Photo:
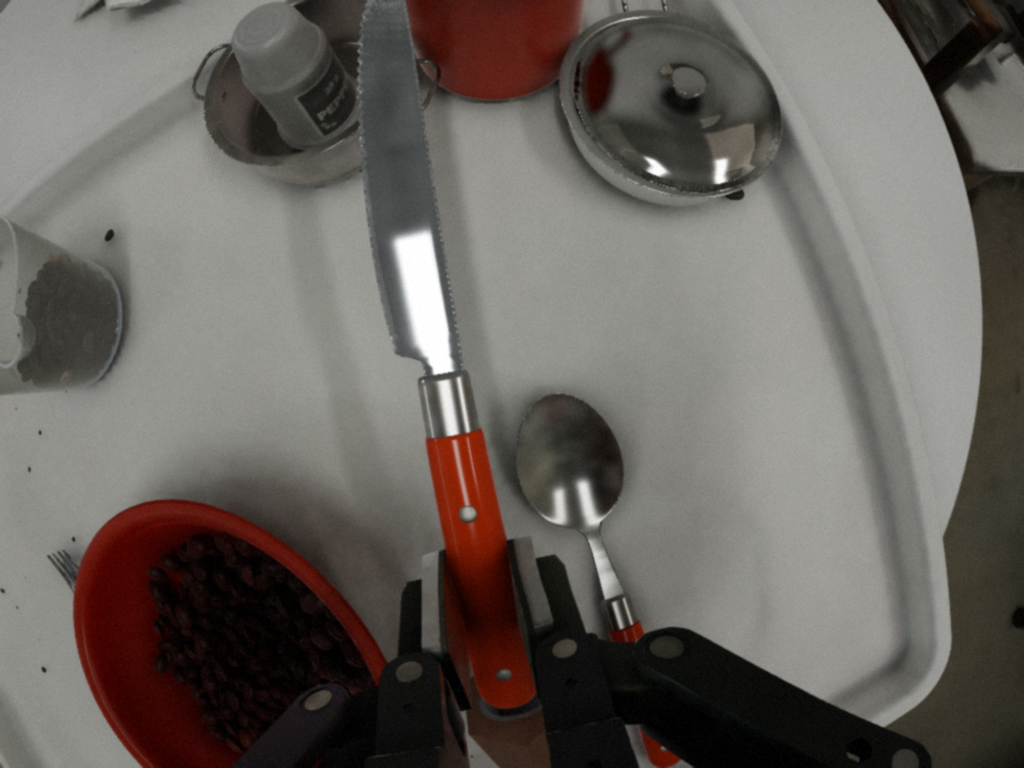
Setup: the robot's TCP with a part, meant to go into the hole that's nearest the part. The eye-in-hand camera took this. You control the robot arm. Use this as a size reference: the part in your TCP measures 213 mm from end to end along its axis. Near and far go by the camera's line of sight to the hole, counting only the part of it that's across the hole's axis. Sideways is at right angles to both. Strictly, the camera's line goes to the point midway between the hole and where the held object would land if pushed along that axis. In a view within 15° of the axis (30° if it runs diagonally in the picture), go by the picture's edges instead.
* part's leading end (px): (512, 702)
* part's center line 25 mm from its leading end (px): (497, 640)
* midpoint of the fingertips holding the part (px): (483, 572)
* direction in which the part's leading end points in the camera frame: [0.17, 0.98, 0.14]
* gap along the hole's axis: 11.6 mm
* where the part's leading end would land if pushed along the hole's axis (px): (523, 718)
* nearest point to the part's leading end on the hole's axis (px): (505, 676)
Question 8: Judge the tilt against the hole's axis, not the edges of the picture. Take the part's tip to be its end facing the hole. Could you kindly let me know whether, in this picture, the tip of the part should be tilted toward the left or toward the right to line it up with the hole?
The tip should be tilted toward the right.
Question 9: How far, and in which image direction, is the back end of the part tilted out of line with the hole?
14° to the right
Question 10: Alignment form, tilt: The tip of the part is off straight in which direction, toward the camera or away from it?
The tip is off straight by 12° toward the camera.
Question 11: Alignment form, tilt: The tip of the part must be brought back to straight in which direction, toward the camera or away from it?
The tip must be brought back 12° away from the camera.
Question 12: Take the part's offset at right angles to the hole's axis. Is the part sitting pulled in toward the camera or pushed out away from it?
Pulled in toward the camera, 10.2 mm.
